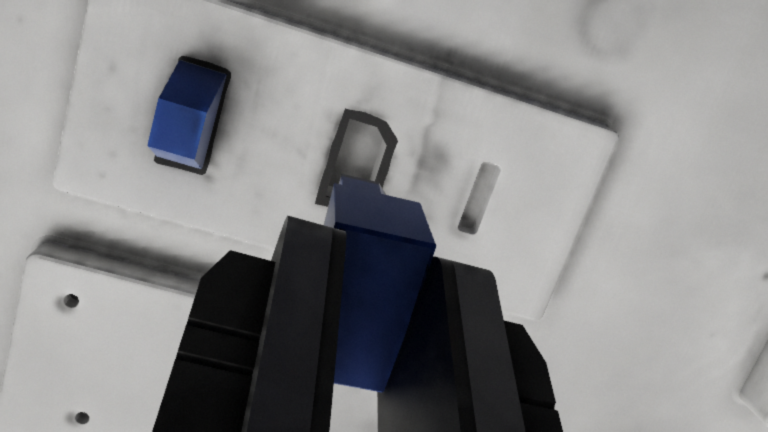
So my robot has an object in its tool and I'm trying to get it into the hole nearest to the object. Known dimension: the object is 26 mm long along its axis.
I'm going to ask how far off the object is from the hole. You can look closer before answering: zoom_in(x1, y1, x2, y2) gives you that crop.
zoom_in(150, 0, 530, 380)
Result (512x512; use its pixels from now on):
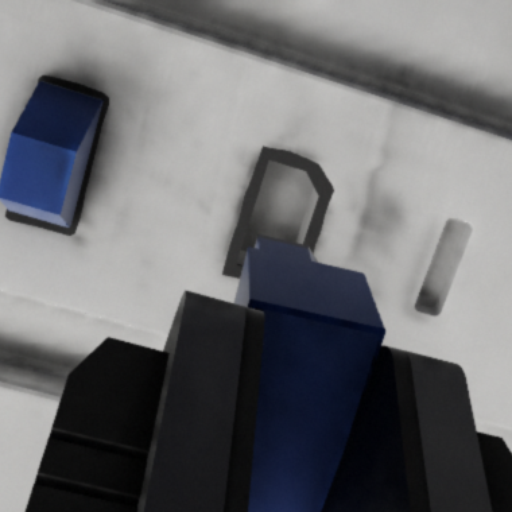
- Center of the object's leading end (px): [277, 314]
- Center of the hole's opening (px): [280, 221]
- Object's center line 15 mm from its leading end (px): [283, 371]
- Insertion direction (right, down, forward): [-0.08, -0.31, 0.95]
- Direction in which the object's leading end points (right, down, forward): [-0.07, -0.35, 0.93]
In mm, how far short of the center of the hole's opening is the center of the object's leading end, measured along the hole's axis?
Unclear when looking along the axis: probably 44 to 60 mm. A side view would settle it.
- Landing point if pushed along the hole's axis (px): [265, 211]
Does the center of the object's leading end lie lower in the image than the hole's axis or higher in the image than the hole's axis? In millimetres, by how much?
1.7 mm higher
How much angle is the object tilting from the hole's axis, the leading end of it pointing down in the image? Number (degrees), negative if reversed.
-2
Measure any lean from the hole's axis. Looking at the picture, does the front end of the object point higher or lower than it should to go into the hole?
higher
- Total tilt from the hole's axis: 2 deg
